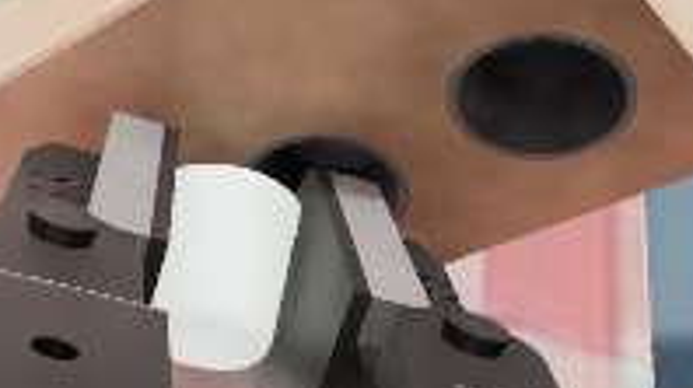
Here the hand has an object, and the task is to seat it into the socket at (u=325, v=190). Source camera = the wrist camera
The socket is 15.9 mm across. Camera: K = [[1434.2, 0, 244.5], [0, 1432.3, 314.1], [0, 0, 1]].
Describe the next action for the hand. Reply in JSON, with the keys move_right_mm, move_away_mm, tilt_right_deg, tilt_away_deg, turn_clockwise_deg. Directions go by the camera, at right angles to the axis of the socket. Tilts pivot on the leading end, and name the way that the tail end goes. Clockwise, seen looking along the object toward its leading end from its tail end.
{"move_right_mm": 9.5, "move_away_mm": 3.8, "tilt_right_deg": 2, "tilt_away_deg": -8, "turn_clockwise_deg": 0}
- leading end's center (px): x=230, y=201
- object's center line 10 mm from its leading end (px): x=211, y=288
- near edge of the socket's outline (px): x=335, y=142
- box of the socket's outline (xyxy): [251, 141, 400, 235]
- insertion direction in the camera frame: [0.14, -0.83, 0.54]
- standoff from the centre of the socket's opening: 6.5 mm
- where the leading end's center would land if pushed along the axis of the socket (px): x=239, y=153
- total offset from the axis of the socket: 10.3 mm
